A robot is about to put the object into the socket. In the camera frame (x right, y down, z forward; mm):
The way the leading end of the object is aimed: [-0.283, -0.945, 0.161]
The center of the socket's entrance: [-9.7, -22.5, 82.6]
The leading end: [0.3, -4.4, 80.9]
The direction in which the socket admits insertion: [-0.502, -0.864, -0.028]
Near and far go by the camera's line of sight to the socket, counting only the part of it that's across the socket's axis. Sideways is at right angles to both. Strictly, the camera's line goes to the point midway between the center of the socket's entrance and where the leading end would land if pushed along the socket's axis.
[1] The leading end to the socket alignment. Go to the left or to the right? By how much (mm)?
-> Right, 0.4 mm

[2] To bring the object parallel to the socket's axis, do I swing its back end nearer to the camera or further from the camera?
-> Further

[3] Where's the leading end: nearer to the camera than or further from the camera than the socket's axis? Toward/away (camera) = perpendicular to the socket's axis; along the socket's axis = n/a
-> Nearer

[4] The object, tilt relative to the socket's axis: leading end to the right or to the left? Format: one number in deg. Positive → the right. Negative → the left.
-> 13
